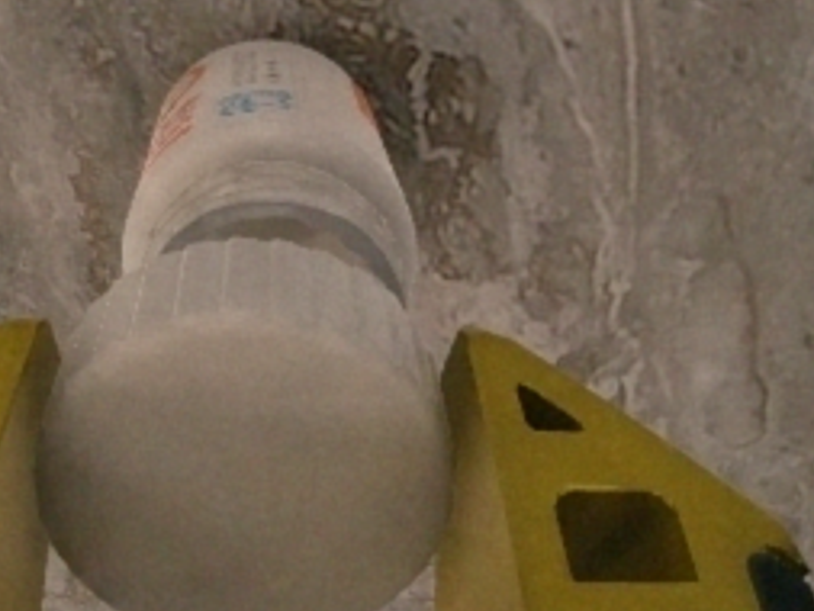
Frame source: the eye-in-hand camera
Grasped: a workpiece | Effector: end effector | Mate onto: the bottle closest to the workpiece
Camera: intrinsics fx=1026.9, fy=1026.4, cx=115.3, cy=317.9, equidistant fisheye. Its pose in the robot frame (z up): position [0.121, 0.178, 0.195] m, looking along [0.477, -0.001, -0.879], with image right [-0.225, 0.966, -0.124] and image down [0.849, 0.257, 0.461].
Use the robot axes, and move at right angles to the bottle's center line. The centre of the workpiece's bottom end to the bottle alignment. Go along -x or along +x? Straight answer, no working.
+x
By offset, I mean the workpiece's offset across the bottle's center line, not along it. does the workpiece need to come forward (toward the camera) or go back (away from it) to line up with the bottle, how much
back, 2.1 mm
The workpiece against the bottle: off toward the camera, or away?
toward the camera
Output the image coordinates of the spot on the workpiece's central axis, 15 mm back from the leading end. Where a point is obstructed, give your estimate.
(242, 501)
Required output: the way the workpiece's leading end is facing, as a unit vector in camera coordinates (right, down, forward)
[0.14, -0.46, 0.88]
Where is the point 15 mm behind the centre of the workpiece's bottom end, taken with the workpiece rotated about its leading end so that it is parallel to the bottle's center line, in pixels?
(245, 501)
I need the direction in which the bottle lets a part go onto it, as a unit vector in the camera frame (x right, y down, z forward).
[0.12, -0.46, 0.88]
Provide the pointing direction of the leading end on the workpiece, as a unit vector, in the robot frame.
[-0.01, 0.01, -1.00]
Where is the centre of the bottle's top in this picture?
(271, 330)
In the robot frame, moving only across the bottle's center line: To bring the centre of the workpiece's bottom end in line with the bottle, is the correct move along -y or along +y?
+y
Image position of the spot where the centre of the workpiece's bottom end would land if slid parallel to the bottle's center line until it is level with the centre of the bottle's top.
(249, 315)
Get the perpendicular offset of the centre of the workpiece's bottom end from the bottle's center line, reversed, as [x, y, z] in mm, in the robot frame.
[1.3, 3.3, 0.0]
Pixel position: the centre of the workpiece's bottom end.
(247, 415)
